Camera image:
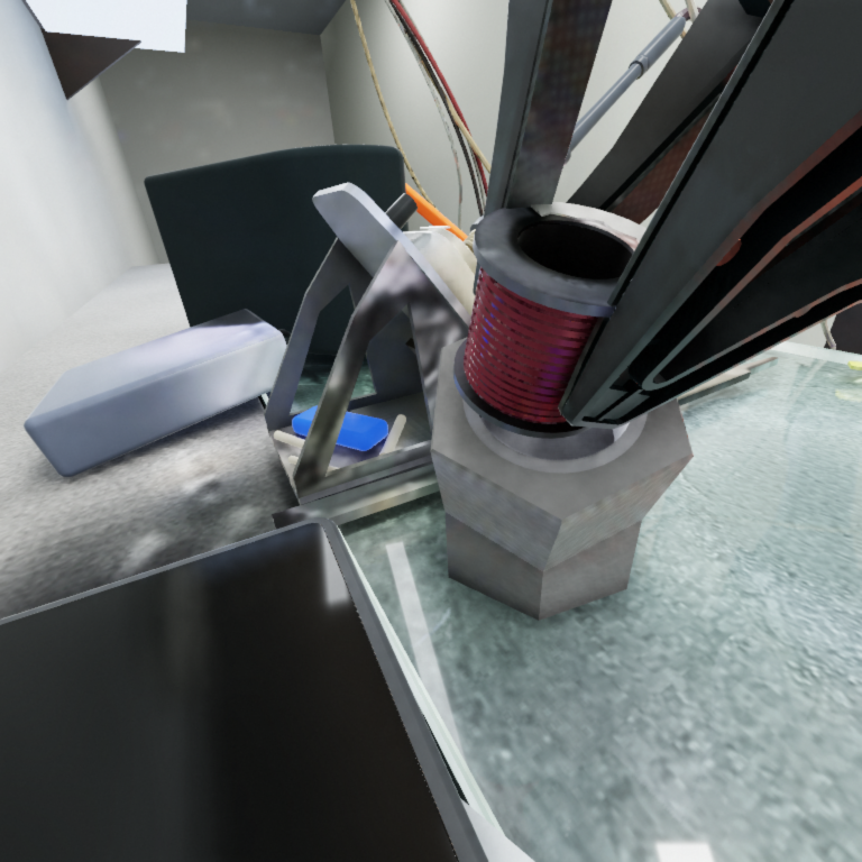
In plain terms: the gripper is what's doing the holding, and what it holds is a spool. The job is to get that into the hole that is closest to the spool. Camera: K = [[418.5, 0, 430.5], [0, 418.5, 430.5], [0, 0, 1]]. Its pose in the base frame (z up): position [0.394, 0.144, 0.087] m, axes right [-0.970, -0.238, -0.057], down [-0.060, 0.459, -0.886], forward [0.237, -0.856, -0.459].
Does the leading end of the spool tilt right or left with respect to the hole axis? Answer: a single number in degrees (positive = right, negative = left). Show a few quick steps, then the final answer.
Leading end at (530, 377)
20 mm back along its center line: (563, 284)
If it were straight, that would be at (540, 293)
The difference has a component of 21.4 px right
At about 6.59 px/mm, that's 21.4 / 6.59 = 3.2 mm
Its tail end leans asin(3.2 / 20) = 9° that way, so its leading end points left
Answer: -9

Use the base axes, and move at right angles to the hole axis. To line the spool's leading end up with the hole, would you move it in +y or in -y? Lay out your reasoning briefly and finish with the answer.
Move right ≈ 4.6 mm, along [-1.00, 0.04, -0.08]
Move away from the camera ≈ 2.3 mm, along [-0.08, -0.87, 0.49]
y: 4.6 × 0.04 + 2.3 × -0.87 = -1.8 mm
Answer: -y

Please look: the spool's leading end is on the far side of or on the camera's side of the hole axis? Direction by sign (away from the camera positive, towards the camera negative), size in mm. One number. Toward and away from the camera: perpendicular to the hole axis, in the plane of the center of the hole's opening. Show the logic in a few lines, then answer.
Leading end at (530, 377), hole at (551, 393)
Gap along the axis ≈ 7.1 mm
Pushed straight in, it lands at (528, 399)
Its miss has a component of 8.9 px towards the camera
Scale that way ≈ 3.81 px/mm
Offset = 8.9 / 3.81 = 2.3 mm
Answer: -2.3

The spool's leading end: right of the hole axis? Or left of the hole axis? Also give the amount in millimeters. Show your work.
Leading end at (530, 377), hole at (551, 393)
Gap along the axis ≈ 7.1 mm
Pushed straight in, it lands at (528, 399)
Its miss has a component of 22.6 px left
Scale that way ≈ 4.94 px/mm
Offset = 22.6 / 4.94 = 4.6 mm
Answer: 4.6 mm left

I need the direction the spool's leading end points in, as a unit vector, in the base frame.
[0.22, -0.34, -0.91]

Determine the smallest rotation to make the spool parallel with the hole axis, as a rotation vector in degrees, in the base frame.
[-9, 9, -5]

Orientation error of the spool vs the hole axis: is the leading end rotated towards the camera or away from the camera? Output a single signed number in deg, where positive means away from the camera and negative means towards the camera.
-10

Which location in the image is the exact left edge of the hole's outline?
(476, 384)

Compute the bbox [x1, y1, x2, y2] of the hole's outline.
[475, 338, 633, 460]

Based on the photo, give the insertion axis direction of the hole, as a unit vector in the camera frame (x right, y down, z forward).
[0.12, 0.54, 0.83]

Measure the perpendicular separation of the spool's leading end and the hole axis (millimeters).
5.1
